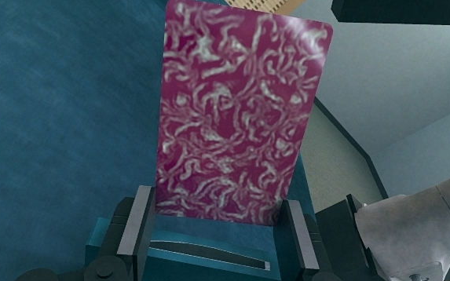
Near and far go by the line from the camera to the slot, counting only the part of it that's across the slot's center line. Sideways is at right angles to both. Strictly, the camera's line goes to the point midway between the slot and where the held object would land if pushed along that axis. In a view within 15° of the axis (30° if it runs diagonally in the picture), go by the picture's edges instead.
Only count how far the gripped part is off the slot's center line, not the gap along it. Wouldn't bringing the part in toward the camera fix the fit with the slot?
Yes

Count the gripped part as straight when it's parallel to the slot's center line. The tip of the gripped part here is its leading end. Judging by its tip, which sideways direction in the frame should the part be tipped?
Left

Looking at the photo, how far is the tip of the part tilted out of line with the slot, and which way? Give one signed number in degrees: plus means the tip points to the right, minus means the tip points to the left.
15.1°

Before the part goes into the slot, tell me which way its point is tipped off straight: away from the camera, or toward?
Toward

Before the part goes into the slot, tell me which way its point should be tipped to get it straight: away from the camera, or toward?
Away

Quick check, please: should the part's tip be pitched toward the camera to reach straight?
No
